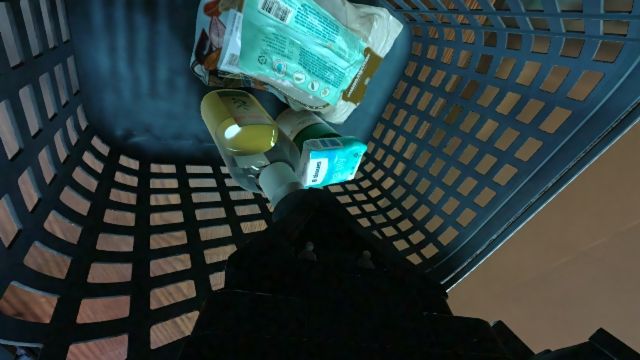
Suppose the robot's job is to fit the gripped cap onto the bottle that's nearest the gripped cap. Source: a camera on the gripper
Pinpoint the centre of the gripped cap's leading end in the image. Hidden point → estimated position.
(295, 208)

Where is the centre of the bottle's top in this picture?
(289, 197)

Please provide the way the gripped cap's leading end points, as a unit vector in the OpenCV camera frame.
[-0.52, -0.59, 0.62]

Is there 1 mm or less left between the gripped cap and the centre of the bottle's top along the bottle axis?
no

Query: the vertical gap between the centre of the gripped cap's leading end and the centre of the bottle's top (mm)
14 mm

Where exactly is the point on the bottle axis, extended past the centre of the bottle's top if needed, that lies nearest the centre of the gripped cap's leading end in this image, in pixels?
(298, 211)

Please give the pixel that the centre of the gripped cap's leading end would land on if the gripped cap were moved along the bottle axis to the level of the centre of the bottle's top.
(286, 194)

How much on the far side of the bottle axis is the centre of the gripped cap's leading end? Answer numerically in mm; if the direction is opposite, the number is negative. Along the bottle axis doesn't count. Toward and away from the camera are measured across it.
-5

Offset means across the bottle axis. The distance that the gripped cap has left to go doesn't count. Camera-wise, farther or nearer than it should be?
Nearer

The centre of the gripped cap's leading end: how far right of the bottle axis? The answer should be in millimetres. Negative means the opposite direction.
-1
